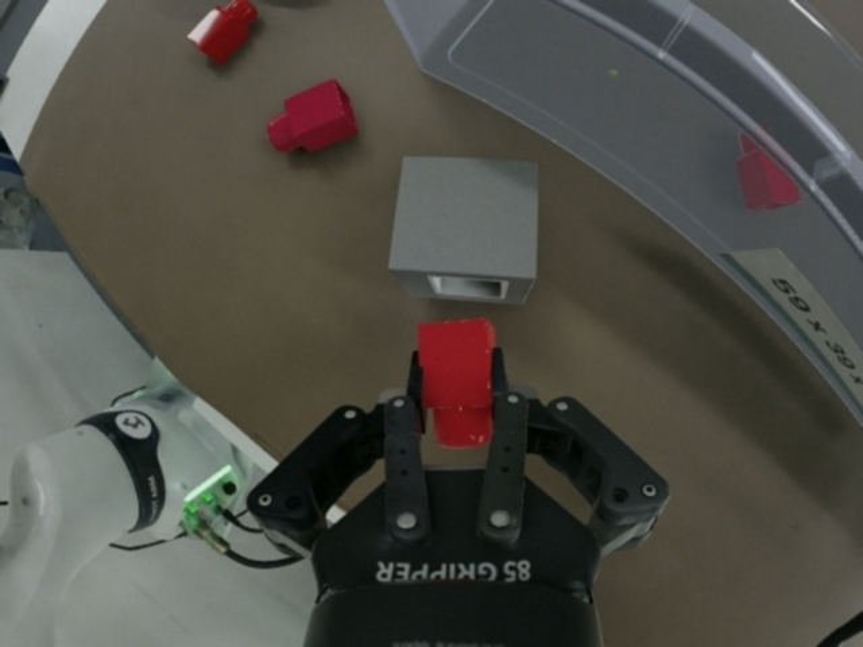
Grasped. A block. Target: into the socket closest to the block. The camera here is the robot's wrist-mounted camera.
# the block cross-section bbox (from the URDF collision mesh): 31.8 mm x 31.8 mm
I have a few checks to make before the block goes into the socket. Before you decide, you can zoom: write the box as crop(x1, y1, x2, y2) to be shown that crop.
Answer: crop(310, 210, 600, 500)
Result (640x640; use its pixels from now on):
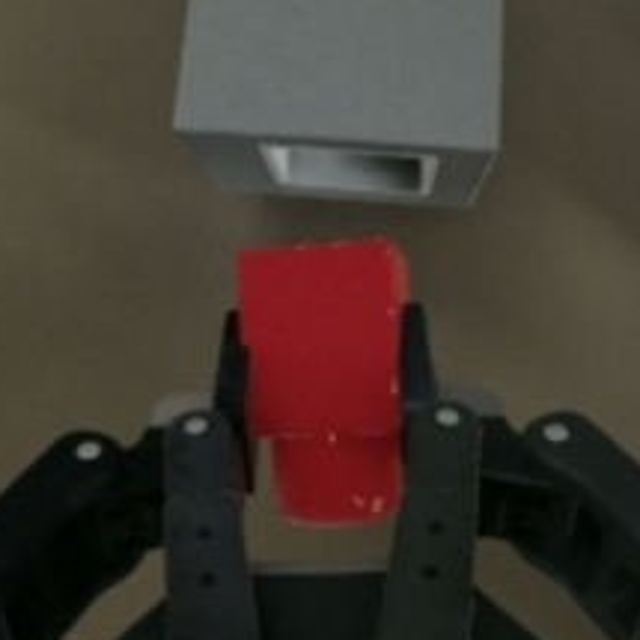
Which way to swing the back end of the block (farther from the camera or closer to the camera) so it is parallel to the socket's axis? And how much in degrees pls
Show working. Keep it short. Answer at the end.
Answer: If it were straight, the block would be seen about 82° from end-on
It's seen about 80° from end-on
Its back end leans 82 - 80 = 2° closer to the camera, so its leading end points farther from the camera
=> 2° farther
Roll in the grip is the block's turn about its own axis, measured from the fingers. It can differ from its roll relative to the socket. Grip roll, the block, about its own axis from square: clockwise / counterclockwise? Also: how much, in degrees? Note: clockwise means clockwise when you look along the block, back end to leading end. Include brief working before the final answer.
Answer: Across its leading end, its midline runs from (256, 262) to (399, 250)
Square in the fingers, that would run from (253, 260) to (399, 252)
So it's rolled about 9° counterclockwise
=> 9° counterclockwise
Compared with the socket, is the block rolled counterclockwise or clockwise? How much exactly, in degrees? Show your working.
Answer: Across its leading end, its midline runs from (256, 262) to (399, 250)
Matched to the socket, that would run from (254, 260) to (400, 251)
So it's rolled about 8° counterclockwise
=> 8° counterclockwise
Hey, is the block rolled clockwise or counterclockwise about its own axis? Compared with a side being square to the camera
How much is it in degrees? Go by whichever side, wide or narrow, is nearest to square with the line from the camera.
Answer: 11° counterclockwise
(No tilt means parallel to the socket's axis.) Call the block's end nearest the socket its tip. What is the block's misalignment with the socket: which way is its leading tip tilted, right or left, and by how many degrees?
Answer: Left, 8 degrees
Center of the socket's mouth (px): (350, 171)
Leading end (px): (326, 256)
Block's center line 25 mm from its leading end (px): (332, 371)
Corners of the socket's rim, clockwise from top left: (269, 147), (427, 158), (420, 192), (285, 182)
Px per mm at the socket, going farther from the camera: 1.0
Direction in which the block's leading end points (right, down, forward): [-0.04, -0.98, 0.18]
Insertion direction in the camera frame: [0.09, -0.99, 0.14]
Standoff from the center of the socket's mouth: 19.7 mm
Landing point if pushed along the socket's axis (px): (334, 168)
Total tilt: 8°
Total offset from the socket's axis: 4.1 mm
